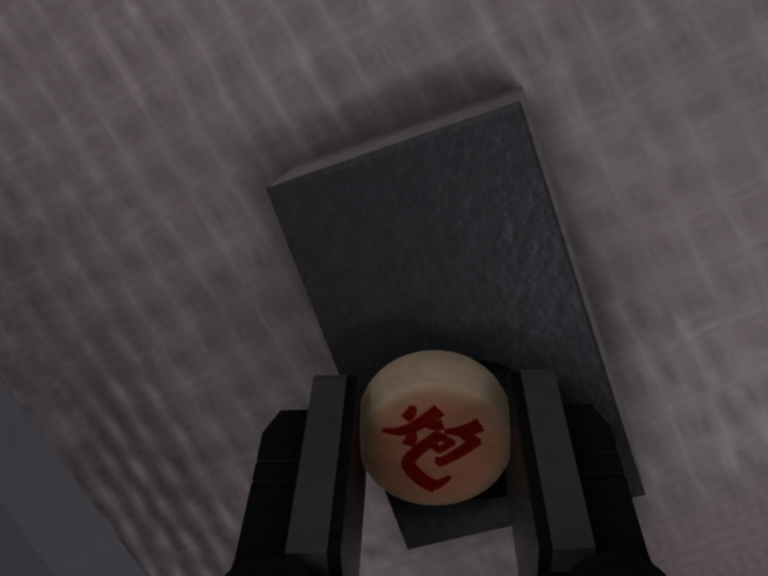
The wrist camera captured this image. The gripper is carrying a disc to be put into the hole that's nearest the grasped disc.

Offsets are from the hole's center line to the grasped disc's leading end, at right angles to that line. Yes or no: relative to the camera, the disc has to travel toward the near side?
No
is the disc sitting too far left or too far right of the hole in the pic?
too far left
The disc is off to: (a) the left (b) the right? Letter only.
a
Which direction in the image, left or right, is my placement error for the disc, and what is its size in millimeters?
Left, 7.3 mm
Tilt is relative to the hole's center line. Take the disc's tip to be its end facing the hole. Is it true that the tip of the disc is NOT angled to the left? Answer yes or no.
no
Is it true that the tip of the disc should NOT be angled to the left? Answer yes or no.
yes
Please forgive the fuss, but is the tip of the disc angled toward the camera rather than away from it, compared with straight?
Yes
